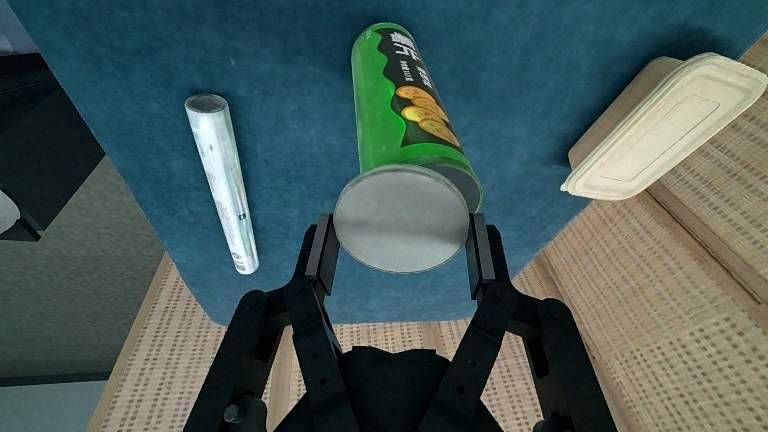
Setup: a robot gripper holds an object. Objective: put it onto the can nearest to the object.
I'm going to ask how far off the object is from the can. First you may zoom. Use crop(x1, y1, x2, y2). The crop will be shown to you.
crop(230, 60, 560, 390)
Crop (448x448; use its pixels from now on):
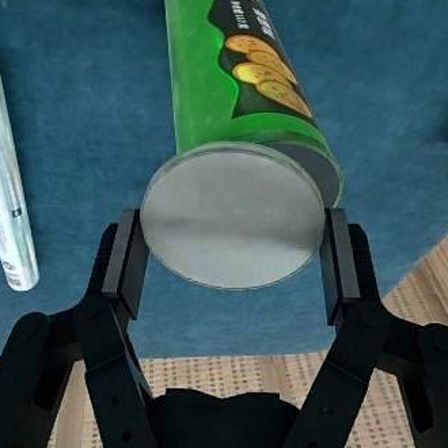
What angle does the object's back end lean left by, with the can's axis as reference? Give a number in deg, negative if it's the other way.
8
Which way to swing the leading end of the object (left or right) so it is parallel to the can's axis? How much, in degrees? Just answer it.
8° left
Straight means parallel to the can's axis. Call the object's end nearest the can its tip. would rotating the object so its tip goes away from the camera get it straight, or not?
no
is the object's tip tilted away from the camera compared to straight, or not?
yes
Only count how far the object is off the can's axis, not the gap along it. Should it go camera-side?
No.
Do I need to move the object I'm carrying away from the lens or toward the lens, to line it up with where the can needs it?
I need to move it away from the lens.
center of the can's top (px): x=261, y=204
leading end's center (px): x=231, y=219
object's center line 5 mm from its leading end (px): x=231, y=227
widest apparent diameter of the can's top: 166 px
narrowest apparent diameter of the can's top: 106 px
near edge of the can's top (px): x=251, y=142
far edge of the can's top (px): x=269, y=248
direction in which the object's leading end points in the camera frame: [0.08, -0.63, 0.77]
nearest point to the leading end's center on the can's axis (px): x=265, y=221
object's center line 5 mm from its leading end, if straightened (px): x=233, y=229
